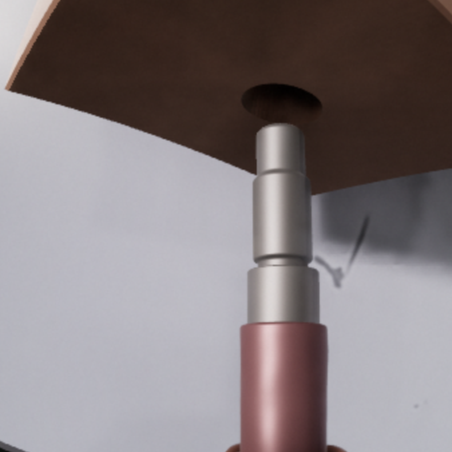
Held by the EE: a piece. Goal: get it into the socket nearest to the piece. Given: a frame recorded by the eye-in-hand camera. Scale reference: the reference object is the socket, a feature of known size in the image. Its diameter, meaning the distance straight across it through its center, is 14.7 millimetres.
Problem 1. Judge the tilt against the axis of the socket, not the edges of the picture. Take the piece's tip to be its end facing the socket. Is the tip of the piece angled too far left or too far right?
Too far left
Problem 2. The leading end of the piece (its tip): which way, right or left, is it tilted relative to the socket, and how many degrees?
Left, 9°
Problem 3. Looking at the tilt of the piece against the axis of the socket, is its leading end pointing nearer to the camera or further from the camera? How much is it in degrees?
nearer, 1 degree
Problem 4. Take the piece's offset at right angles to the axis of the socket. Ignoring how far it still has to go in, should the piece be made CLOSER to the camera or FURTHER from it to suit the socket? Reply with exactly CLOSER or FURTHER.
FURTHER
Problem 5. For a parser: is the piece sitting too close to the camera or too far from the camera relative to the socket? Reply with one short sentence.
It is too close to the camera.
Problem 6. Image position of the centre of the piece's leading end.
[280, 131]
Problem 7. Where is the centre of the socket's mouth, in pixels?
[281, 105]
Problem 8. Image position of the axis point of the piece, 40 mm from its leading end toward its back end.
[283, 369]
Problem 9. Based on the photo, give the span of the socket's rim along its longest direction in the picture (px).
82 px
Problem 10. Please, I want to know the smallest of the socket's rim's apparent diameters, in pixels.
40 px
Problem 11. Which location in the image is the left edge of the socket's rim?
[241, 99]
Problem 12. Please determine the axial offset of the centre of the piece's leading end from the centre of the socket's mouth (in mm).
8.1 mm
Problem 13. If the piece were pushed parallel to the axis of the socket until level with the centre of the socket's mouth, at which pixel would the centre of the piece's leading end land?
[285, 92]
